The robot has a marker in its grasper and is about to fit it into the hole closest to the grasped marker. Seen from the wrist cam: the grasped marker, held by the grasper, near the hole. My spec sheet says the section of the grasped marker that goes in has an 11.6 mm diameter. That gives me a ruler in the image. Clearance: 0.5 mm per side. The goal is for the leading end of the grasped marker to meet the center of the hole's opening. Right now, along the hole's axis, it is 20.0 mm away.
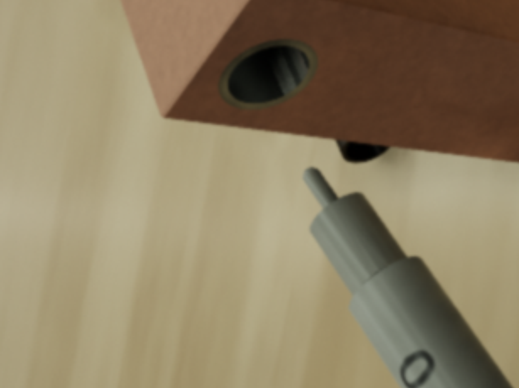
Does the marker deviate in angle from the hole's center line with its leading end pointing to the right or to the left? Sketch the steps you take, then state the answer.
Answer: Leading end at (307,169)
30 mm back along its center line: (424,341)
If it were straight, that would be at (384,351)
The difference has a component of 41.7 px to the right
At about 7.96 px/mm, that's 41.7 / 7.96 = 5.2 mm
Its rear end leans asin(5.2 / 30) = 10° that way, so its leading end points to the left
Answer: Left
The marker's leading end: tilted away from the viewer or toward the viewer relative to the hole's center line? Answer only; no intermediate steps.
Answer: Toward
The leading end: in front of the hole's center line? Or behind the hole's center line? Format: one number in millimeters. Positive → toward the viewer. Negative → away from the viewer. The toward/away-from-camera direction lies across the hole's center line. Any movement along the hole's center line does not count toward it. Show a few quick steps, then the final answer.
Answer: Leading end at (307,169), hole at (268,75)
Gap along the axis ≈ 20.0 mm
Pushed straight in, it lands at (263,66)
Its miss has a component of 9.8 px toward the viewer
Scale that way ≈ 4.12 px/mm
Offset = 9.8 / 4.12 = 2.4 mm
Answer: 2.4
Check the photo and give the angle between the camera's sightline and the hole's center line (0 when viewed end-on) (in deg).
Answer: 52
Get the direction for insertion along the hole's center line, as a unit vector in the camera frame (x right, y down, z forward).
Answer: [-0.42, -0.69, 0.58]
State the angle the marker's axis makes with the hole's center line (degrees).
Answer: 12
